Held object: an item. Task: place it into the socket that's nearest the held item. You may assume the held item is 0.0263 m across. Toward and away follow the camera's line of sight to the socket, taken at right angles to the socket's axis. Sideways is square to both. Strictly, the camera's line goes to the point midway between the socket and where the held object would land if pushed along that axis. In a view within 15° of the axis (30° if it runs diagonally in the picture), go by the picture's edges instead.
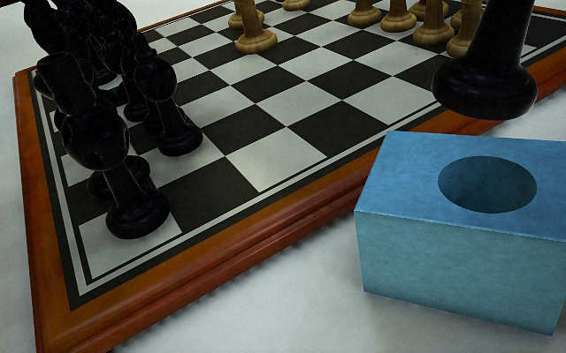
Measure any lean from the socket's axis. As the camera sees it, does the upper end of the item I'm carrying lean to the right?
Yes
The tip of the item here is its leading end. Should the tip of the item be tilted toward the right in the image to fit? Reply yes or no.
yes
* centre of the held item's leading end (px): (479, 96)
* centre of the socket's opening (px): (485, 182)
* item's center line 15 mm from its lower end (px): (496, 43)
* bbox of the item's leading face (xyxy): [430, 75, 530, 122]
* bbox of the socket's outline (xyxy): [438, 156, 537, 213]
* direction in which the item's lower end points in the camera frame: [0.00, 0.77, 0.64]
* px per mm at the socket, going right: 3.5
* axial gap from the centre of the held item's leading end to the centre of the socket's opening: 31.0 mm
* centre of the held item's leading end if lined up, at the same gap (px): (496, 94)
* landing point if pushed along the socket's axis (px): (470, 183)
